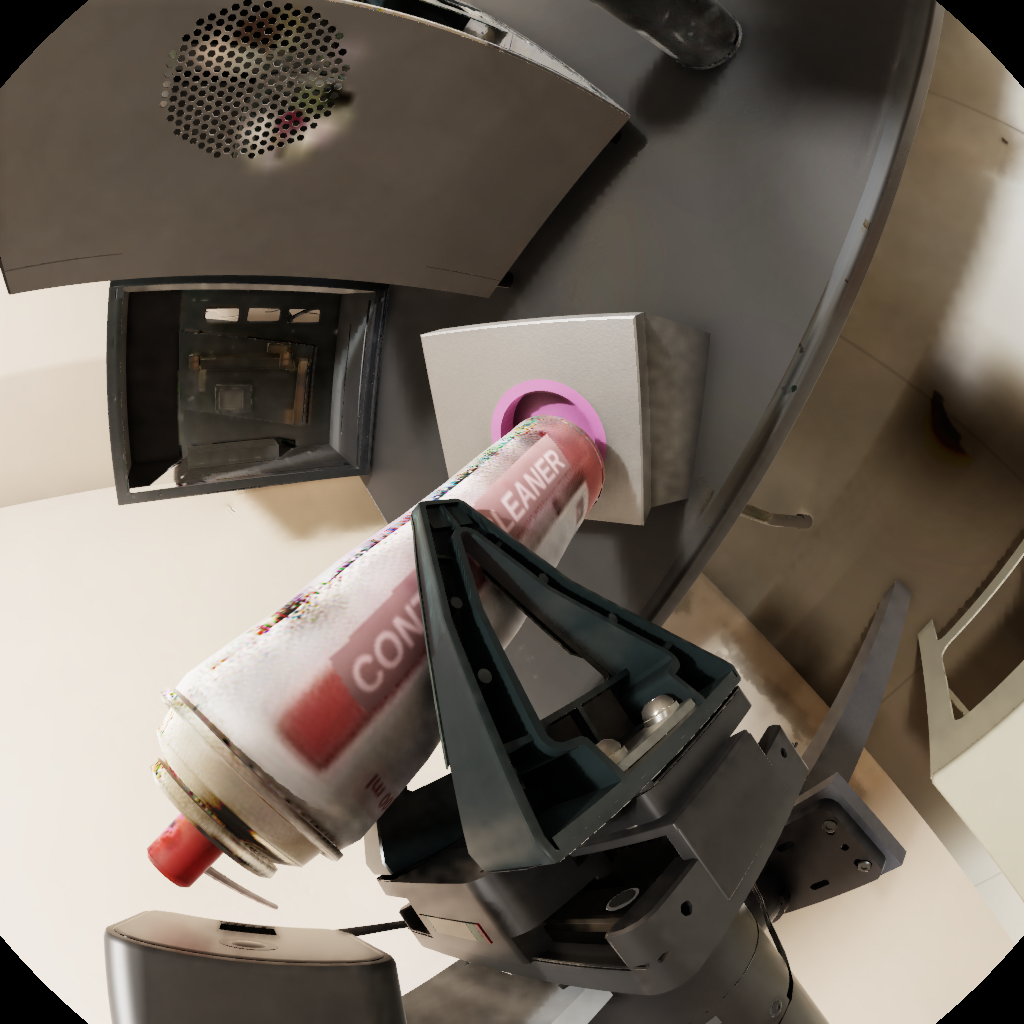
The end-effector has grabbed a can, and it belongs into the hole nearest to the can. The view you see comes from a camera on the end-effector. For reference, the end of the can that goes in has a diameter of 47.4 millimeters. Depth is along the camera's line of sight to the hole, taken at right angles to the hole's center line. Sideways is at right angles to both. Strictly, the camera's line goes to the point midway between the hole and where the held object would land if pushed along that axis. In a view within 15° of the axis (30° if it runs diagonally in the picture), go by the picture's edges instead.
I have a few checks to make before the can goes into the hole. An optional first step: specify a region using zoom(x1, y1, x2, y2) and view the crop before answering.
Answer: zoom(150, 290, 680, 820)
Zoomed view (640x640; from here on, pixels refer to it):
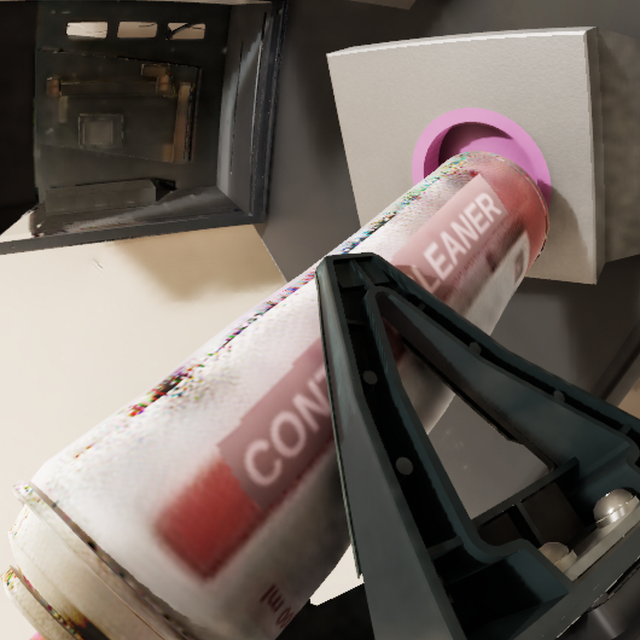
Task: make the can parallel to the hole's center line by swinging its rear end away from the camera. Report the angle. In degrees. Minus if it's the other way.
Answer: 0
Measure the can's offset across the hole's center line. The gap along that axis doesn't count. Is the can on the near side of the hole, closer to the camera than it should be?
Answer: Yes
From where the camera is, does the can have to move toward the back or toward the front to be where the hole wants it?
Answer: back
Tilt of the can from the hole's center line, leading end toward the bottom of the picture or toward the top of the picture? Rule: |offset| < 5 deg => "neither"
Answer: neither
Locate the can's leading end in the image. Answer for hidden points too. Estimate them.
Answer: (487,214)
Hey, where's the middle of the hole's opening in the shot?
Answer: (478,182)
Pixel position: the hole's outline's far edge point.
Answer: (442,219)
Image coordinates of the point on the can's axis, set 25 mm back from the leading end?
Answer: (457,245)
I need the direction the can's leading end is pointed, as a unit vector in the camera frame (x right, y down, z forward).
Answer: [0.44, -0.47, 0.76]
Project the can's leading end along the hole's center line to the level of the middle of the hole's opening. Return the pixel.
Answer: (506,193)
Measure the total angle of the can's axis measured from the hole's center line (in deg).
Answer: 0
